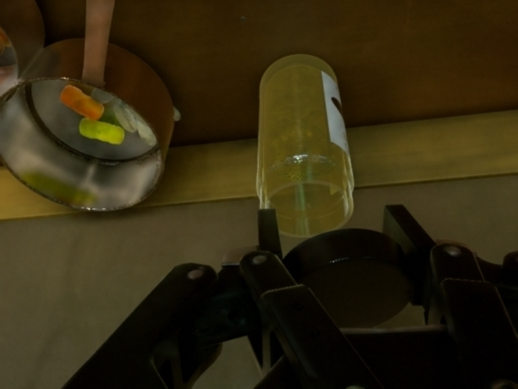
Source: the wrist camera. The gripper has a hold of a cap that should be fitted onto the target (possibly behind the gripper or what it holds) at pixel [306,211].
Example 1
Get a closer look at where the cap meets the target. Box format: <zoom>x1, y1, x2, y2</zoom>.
<zoom>230, 110, 480, 360</zoom>
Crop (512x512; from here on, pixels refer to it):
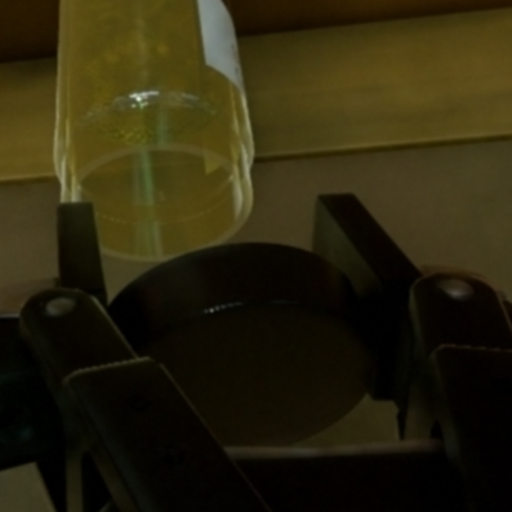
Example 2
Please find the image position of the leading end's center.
[225, 329]
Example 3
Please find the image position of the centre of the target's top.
[156, 207]
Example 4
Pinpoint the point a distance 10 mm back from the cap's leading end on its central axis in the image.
[238, 380]
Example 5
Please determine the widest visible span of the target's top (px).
192
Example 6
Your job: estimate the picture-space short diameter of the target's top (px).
118
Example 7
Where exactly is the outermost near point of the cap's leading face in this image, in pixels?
[219, 243]
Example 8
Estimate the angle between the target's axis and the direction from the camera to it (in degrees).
52
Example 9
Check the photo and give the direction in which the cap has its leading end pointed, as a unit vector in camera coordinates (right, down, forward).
[-0.06, -0.68, 0.73]
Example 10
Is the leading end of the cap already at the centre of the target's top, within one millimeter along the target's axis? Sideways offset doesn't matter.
No
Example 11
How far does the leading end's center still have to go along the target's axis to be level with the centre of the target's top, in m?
0.0334 m
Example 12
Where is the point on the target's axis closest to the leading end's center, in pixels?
[166, 355]
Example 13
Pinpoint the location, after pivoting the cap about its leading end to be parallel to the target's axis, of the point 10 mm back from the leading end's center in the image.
[231, 383]
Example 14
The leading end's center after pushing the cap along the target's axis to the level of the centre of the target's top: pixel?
[207, 178]
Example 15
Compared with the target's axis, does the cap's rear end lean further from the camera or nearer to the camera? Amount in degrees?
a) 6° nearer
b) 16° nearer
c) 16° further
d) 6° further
a
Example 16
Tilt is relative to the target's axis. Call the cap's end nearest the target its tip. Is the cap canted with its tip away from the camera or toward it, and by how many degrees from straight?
Tip away from the camera, 6°
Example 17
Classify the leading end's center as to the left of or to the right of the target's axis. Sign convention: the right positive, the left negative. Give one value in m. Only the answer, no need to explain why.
0.0106
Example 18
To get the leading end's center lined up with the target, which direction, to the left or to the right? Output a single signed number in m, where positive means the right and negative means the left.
-0.0106
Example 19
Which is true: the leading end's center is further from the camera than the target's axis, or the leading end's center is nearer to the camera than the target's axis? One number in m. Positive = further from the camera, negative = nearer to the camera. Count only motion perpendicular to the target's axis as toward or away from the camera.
-0.0075
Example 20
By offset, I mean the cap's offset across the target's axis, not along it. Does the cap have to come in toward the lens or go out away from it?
out
